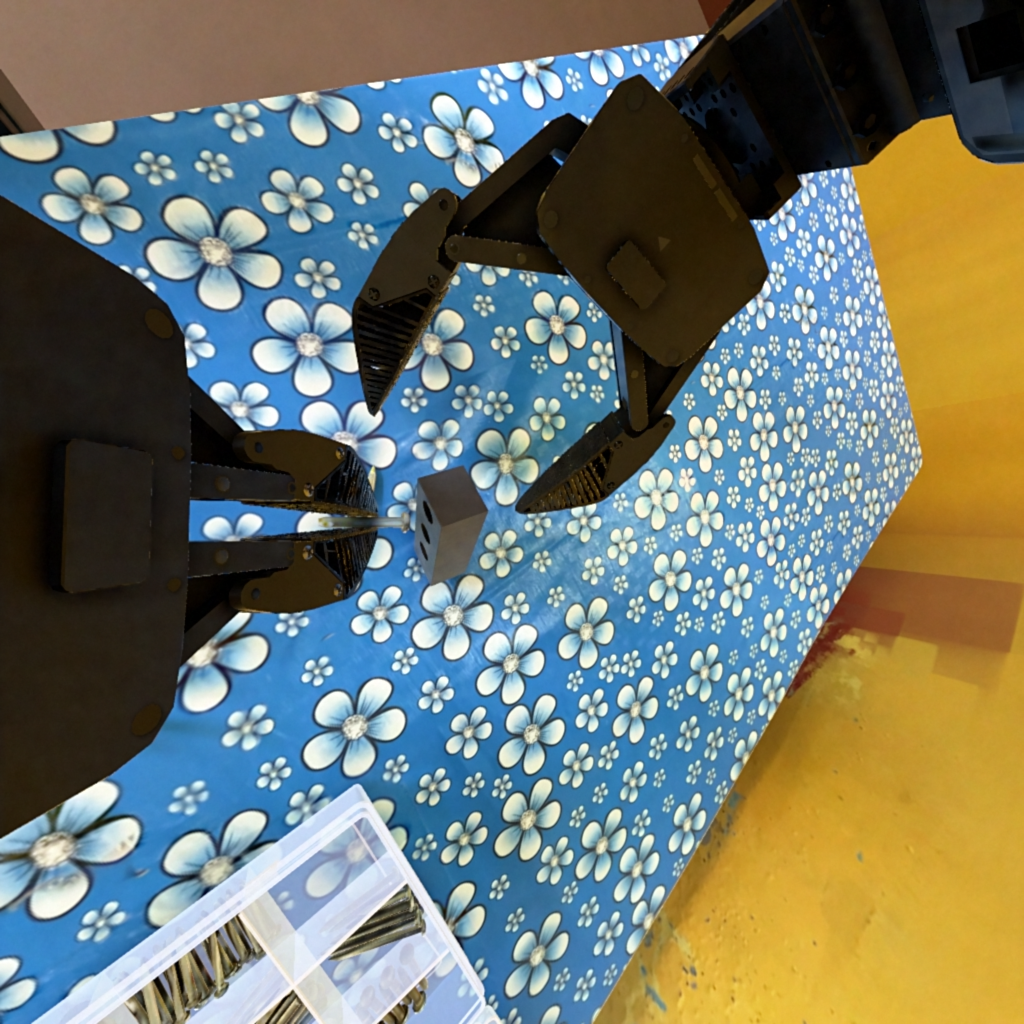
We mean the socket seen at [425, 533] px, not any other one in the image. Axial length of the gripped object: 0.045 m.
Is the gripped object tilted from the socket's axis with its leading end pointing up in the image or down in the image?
Down

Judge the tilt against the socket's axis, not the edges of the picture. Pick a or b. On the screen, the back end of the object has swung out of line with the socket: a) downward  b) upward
b

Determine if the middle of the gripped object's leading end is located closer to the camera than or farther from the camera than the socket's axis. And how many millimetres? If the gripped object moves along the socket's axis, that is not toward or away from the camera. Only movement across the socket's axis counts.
Can't tell exactly from this view: somewhere between 6.0 mm closer and 6.0 mm farther. I'd look again from closer, or from another side.

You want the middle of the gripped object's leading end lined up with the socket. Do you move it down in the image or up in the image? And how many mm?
9.2 mm down

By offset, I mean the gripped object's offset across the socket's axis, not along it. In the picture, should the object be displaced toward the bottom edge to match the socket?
Yes

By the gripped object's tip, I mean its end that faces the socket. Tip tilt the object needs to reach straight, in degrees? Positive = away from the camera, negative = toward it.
-7°

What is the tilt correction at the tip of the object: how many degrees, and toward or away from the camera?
7° toward the camera

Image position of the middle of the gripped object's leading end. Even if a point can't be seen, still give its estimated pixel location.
(409,522)

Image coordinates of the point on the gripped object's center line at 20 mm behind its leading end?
(371,522)

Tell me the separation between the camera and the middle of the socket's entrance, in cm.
21.4 cm

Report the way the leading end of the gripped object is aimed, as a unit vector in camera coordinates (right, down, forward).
[0.85, 0.01, 0.52]

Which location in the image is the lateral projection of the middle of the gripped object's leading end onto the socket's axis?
(414,537)

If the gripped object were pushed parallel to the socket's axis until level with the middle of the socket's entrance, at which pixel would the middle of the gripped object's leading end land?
(419,518)

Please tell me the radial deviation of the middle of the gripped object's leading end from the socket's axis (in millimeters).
9.2
